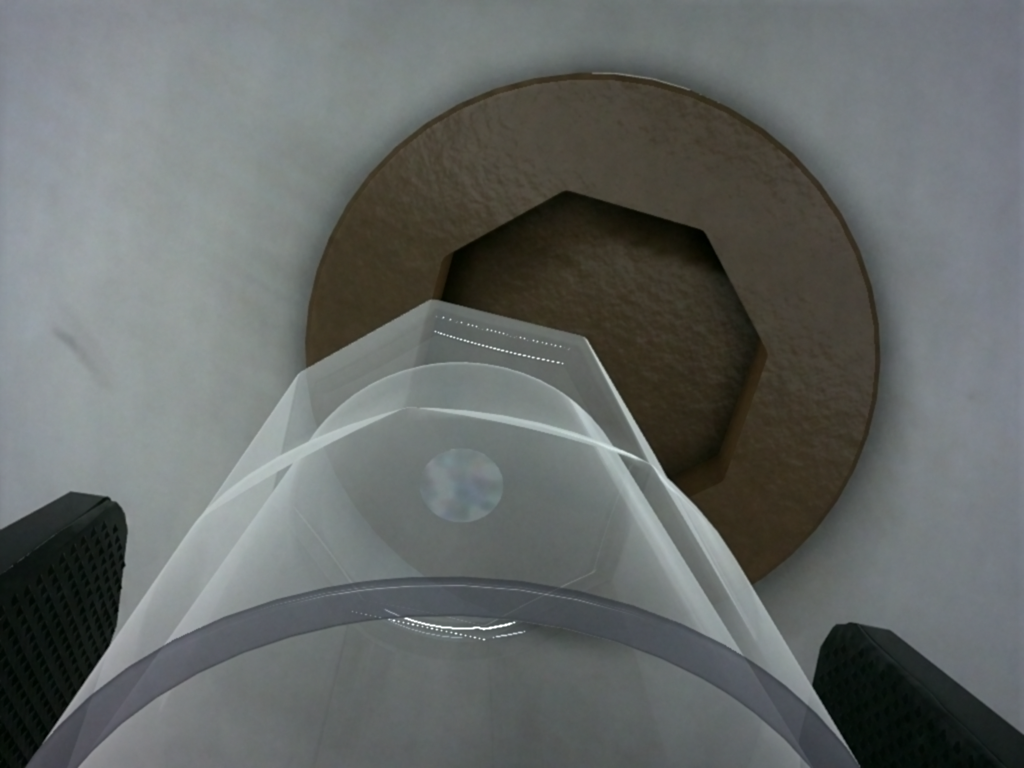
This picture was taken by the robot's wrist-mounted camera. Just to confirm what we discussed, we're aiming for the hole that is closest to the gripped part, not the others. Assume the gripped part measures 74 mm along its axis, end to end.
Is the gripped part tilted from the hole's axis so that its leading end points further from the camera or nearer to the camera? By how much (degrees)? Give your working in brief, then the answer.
Leading end at (461, 480)
50 mm back along its center line: (454, 745)
If it were straight, that would be at (377, 676)
The difference has a component of 47.5 px further from the camera
At about 9.97 px/mm, that's 47.5 / 9.97 = 4.8 mm
Its tail end leans asin(4.8 / 50) = 6° that way, so its leading end points nearer to the camera
=> 6° nearer
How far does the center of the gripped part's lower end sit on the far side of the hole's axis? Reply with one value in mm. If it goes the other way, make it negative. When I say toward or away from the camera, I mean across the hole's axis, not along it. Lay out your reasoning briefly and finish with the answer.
Leading end at (461, 480), hole at (585, 370)
Gap along the axis ≈ 27.2 mm
Pushed straight in, it lands at (488, 418)
Its miss has a component of 75.3 px further from the camera
Scale that way ≈ 6.43 px/mm
Offset = 75.3 / 6.43 = 11.7 mm
=> 11.7
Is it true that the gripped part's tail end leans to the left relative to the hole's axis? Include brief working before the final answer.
Leading end at (461, 480)
50 mm back along its center line: (454, 745)
If it were straight, that would be at (377, 676)
The difference has a component of 93.7 px to the right
At about 11.36 px/mm, that's 93.7 / 11.36 = 8.2 mm
Its tail end leans asin(8.2 / 50) = 9° that way, so its leading end points to the left
=> no
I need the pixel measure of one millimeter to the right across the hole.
6.8
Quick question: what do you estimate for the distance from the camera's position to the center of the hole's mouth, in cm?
17.2 cm
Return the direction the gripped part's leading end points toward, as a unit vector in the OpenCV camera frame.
[-0.03, -0.39, 0.92]
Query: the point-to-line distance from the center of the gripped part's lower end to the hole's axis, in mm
16.4
